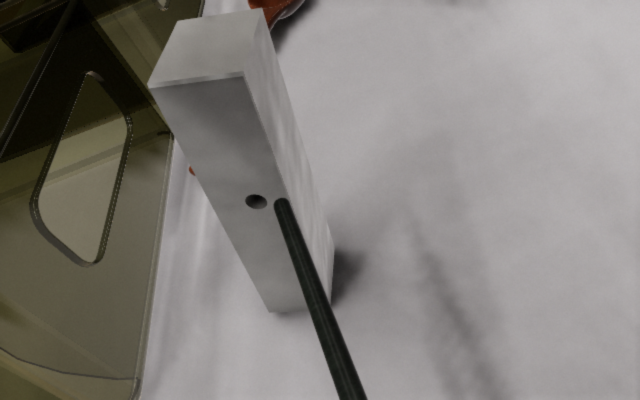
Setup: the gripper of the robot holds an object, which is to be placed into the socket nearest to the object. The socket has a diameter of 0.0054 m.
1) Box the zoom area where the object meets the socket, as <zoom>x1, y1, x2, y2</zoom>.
<zoom>200, 160, 360, 320</zoom>
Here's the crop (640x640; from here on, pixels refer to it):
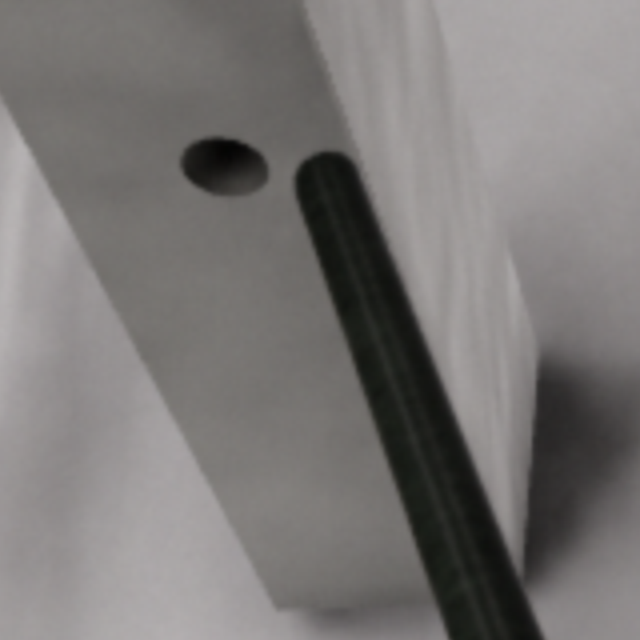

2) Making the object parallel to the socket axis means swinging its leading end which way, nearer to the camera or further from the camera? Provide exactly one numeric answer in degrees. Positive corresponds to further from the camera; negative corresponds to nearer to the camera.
-8

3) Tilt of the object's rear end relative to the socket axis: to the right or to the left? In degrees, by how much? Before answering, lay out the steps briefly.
Leading end at (322, 167)
20 mm back along its center line: (420, 433)
If it were straight, that would be at (272, 463)
The difference has a component of 139.1 px to the right
At about 19.77 px/mm, that's 139.1 / 19.77 = 7.0 mm
Its rear end leans asin(7.0 / 20) = 20° that way, so its leading end points to the left
So: right, 20 deg

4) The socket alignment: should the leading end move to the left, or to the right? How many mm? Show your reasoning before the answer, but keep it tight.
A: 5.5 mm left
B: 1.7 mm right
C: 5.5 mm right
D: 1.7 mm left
Leading end at (322, 167), socket at (224, 167)
Gap along the axis ≈ 4.1 mm
Pushed straight in, it lands at (330, 113)
Its miss has a component of 94.1 px to the right
Scale that way ≈ 16.96 px/mm
Offset = 94.1 / 16.96 = 5.5 mm
So: A

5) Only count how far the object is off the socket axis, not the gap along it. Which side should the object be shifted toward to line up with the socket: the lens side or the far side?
the far side

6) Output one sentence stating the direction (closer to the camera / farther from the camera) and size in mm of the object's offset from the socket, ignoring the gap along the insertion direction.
The object is 6.5 mm closer to the camera.

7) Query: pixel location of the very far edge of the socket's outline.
(220, 195)

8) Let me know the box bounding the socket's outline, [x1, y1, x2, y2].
[180, 137, 269, 196]

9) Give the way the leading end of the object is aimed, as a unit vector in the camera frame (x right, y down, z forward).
[-0.30, -0.67, 0.68]

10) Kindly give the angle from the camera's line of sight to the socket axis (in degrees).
50 deg
